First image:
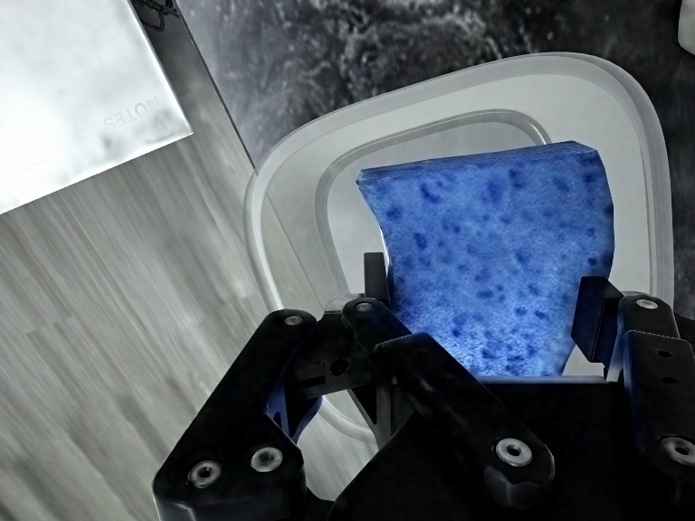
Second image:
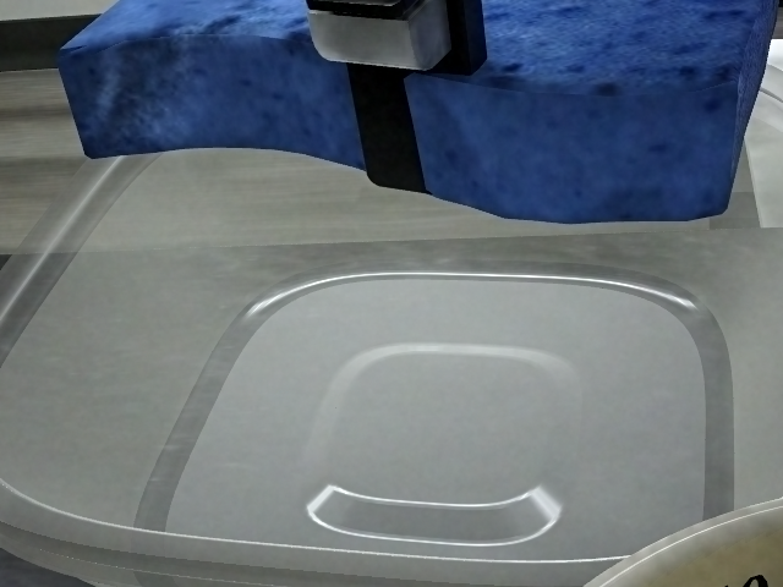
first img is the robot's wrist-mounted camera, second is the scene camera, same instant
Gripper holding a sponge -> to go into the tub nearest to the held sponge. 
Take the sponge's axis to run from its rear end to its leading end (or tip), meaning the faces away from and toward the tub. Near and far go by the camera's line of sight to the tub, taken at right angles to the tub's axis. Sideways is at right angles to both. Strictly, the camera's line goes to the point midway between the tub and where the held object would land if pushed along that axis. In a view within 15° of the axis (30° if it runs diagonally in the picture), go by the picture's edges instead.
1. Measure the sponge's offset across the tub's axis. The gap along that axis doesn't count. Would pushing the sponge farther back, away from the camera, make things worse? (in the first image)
No
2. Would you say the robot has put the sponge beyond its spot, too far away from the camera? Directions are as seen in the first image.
No
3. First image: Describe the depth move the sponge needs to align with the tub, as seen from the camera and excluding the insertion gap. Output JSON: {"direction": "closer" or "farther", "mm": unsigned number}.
{"direction": "farther", "mm": 8}
